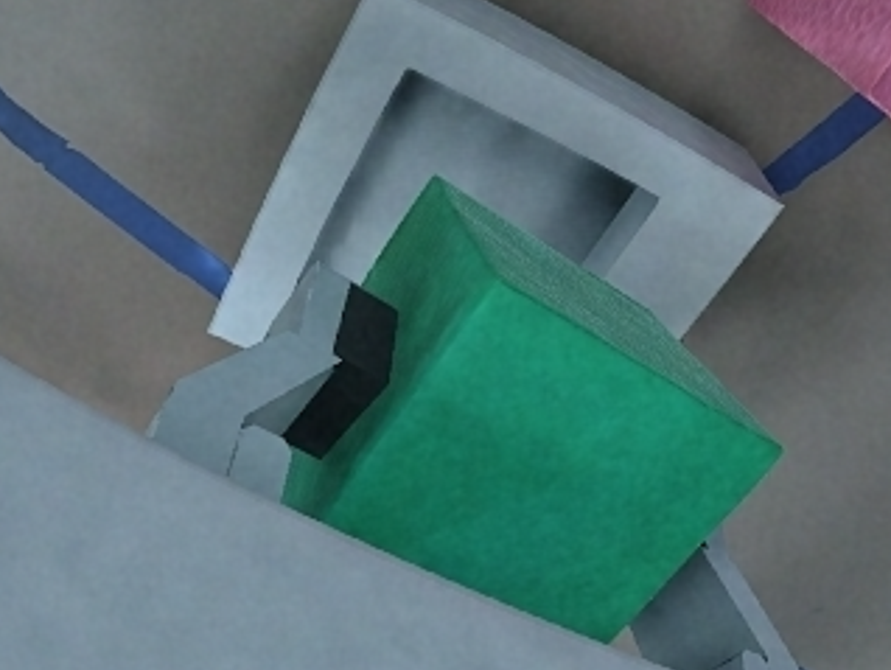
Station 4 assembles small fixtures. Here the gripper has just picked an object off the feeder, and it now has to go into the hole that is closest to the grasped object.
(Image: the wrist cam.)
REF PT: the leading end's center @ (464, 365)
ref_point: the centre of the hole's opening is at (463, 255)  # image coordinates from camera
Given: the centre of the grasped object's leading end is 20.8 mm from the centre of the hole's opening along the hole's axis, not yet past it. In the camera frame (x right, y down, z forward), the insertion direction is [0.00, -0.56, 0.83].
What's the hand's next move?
Swing the object's rear end 8° to the left and 12° away from the viewer, pivoting on its leading end. Roll it 7° anticlockwise, as seen from its rear end. Shift the object 10.1 mm toward the viewer. Then guide it straight in.
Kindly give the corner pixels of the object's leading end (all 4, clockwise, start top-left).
(434, 171), (653, 312), (490, 526), (274, 418)
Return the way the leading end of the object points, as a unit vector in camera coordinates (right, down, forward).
[-0.15, -0.37, 0.92]
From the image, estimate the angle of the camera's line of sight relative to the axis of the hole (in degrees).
30
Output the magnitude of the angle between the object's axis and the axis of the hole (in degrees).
15
